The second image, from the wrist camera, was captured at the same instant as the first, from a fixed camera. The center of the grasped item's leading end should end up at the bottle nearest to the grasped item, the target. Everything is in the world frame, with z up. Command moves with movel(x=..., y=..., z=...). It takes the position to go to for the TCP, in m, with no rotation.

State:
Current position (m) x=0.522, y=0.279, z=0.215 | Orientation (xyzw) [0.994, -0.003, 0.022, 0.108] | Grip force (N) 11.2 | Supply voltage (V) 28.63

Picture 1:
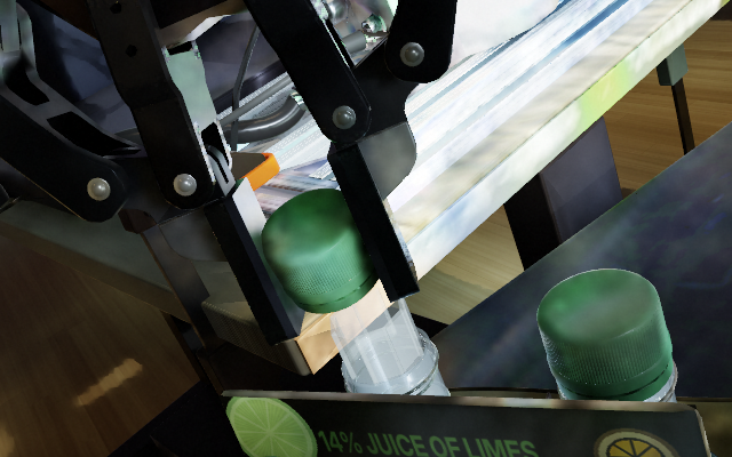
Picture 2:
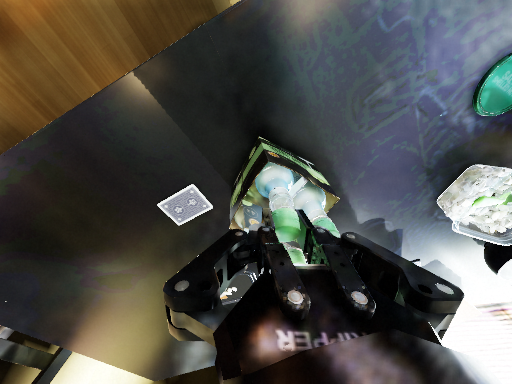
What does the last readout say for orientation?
[0.994, -0.003, 0.022, 0.108]

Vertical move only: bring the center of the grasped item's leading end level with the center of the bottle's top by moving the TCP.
movel(x=0.522, y=0.279, z=0.205)
